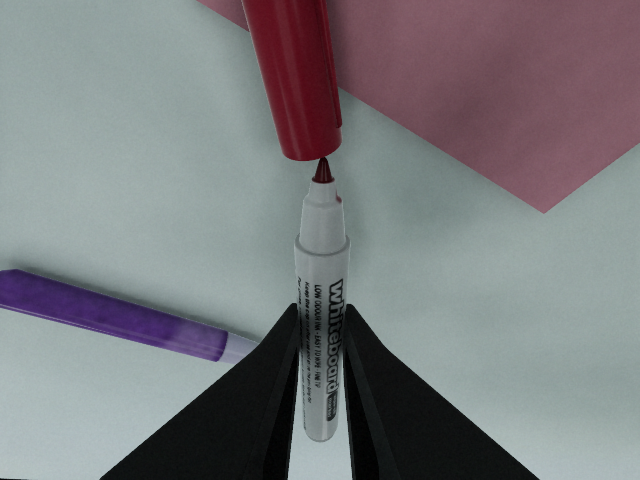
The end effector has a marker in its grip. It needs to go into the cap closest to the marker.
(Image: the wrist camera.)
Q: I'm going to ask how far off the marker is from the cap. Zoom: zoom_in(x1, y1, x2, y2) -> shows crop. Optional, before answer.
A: zoom_in(240, 90, 420, 270)
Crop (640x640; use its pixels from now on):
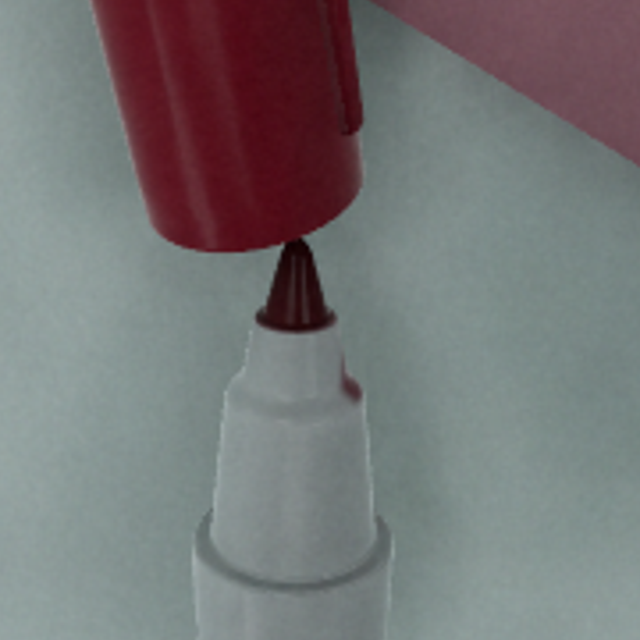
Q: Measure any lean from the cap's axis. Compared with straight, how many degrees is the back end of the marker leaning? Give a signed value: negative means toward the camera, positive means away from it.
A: -11°
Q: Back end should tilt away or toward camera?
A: away
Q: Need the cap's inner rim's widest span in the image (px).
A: 194 px
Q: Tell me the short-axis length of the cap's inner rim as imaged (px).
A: 96 px
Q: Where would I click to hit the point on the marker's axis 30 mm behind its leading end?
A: [291, 584]
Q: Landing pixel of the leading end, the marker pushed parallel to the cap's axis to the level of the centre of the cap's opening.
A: [292, 209]
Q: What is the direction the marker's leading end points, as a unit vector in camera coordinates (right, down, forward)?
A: [0.01, -0.84, -0.55]
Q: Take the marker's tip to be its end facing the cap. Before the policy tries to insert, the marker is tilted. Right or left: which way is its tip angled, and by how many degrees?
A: Right, 11 degrees
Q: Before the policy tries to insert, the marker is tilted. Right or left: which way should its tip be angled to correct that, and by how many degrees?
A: Left, 11 degrees
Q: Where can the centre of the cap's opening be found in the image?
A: [255, 193]
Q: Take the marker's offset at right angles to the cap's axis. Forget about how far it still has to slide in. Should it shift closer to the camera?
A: No
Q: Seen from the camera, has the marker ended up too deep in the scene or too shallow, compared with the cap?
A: Too shallow
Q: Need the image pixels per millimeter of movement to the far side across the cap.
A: 7.0
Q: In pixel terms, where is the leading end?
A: [296, 233]
